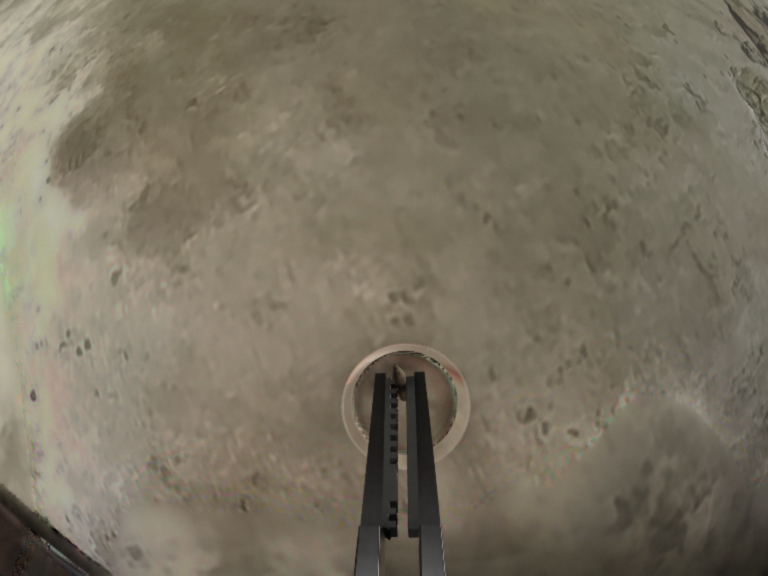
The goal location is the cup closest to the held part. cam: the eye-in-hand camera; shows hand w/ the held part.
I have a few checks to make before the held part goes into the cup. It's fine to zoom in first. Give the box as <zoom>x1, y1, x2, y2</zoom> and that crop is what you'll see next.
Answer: <zoom>300, 240, 570, 510</zoom>
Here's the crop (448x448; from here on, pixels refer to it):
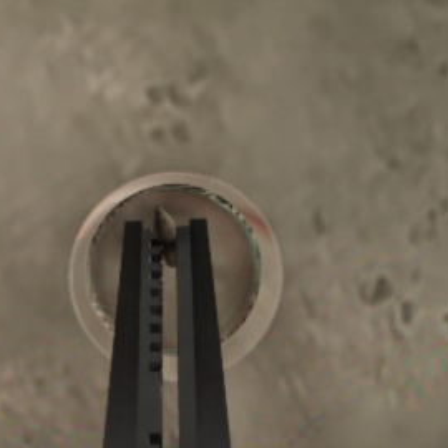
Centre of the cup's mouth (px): x=176, y=277
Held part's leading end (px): x=173, y=260
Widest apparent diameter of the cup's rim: 207 px
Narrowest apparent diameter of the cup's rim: 201 px
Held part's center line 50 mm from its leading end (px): x=163, y=225
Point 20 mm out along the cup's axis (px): x=178, y=283
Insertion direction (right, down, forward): [0.03, 0.23, 0.97]
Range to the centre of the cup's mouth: 17.6 cm
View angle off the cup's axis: 4°
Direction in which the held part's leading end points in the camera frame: [0.09, 0.41, 0.91]
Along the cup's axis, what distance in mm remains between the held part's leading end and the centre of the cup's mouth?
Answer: Unclear when looking along the axis: roughly 0 to 17 mm. A look from the side would settle it.
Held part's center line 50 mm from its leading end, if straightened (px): x=178, y=271
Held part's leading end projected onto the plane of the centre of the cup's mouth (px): x=173, y=259
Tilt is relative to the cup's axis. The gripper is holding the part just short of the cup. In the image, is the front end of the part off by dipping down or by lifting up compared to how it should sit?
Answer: down
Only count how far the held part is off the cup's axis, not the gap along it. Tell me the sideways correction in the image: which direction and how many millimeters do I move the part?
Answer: Right, 0.8 mm
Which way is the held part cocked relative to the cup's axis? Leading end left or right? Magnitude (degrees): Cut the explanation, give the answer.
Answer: Right, 3°
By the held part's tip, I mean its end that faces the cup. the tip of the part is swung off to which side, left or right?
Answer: right
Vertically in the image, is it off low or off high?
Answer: High
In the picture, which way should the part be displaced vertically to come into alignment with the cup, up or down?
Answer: Down
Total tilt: 11°
